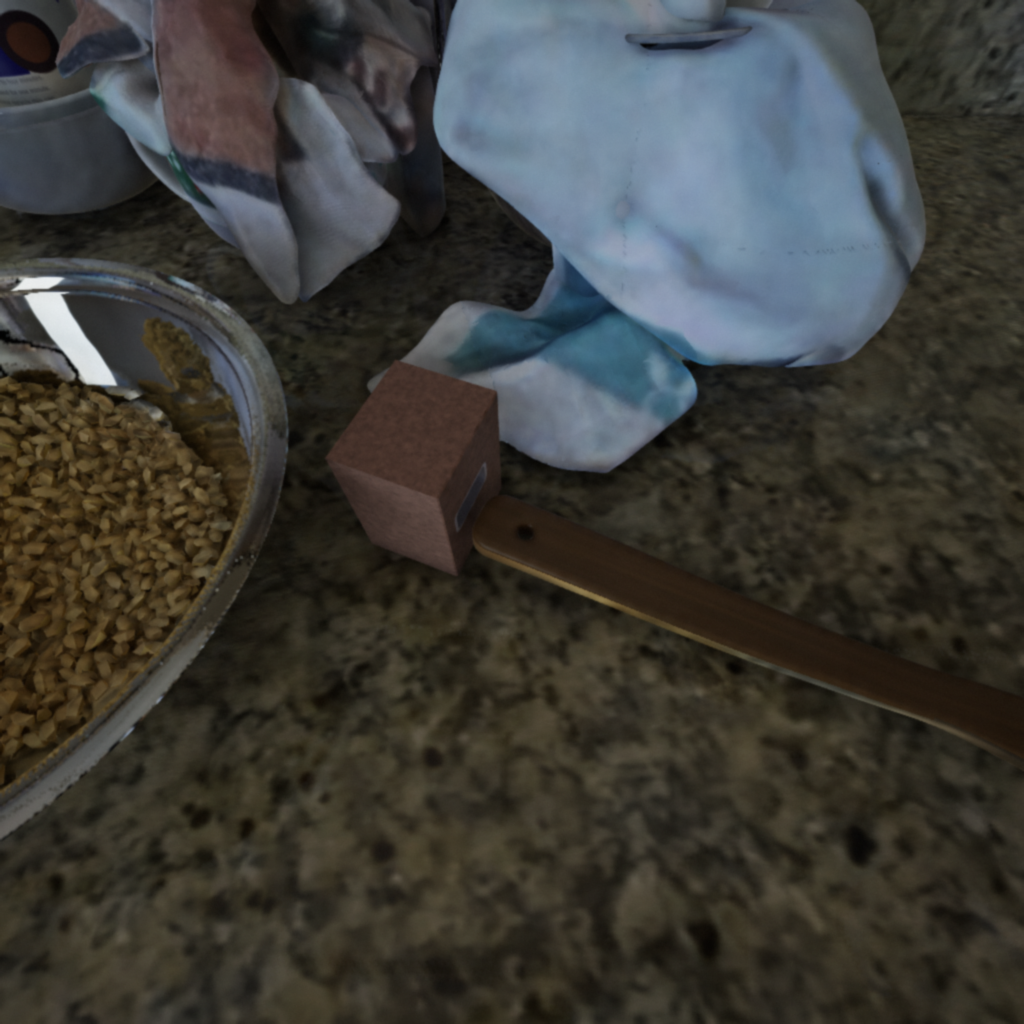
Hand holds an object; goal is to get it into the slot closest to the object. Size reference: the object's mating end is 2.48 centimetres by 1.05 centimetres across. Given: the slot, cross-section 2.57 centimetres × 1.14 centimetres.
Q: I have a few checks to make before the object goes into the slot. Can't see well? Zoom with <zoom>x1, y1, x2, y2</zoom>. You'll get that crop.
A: <zoom>370, 390, 680, 700</zoom>
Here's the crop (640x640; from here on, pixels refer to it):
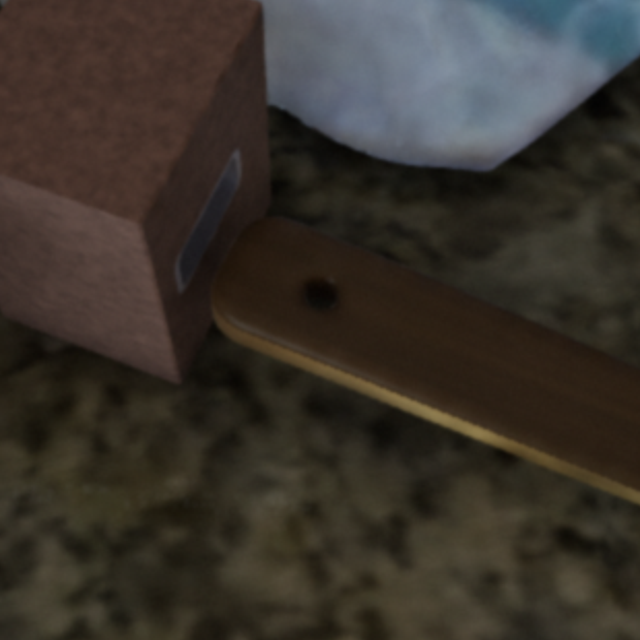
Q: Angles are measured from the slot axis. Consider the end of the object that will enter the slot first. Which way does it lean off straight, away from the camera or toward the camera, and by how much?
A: Toward the camera, 4°
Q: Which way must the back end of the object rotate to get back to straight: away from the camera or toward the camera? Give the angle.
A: Toward the camera, 4°
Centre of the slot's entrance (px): (209, 220)
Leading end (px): (224, 264)
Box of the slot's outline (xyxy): [177, 151, 238, 289]
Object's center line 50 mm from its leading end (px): (475, 367)
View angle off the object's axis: 80 degrees
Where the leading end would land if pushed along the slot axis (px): (194, 254)
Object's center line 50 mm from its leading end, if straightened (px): (479, 357)
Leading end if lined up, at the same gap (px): (238, 230)
